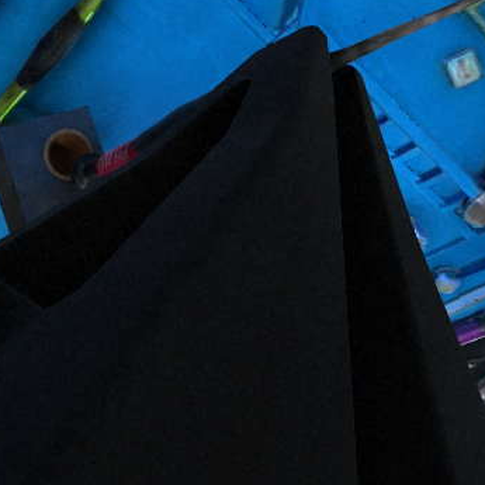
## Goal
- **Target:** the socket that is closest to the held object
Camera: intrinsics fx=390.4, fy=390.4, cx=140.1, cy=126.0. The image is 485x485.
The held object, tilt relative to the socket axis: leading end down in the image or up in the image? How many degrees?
2° down

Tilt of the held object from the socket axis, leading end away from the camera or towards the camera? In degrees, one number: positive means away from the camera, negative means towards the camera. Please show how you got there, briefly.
Leading end at [86, 174]
50 mm back along its center line: [163, 140]
If it were straight, that would be at [153, 152]
The difference has a component of 14.4 px away from the camera
At about 3.11 px/mm, that's 14.4 / 3.11 = 4.6 mm
Its tail end leans asin(4.6 / 50) = 5° that way, so its leading end points towards the camera
=> -5

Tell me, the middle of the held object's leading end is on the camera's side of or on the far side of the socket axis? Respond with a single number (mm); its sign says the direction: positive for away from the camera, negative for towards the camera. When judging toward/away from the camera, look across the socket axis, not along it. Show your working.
Leading end at [86, 174], socket at [69, 154]
Gap along the axis ≈ 3.6 mm
Pushed straight in, it lands at [83, 175]
Its miss has a component of 4.5 px away from the camera
Scale that way ≈ 2.49 px/mm
Offset = 4.5 / 2.49 = 1.8 mm
=> 1.8
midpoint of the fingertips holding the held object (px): [307, 60]
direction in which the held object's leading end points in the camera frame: [-0.53, 0.29, 0.80]
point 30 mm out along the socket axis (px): [100, 138]
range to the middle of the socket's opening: 15.2 cm
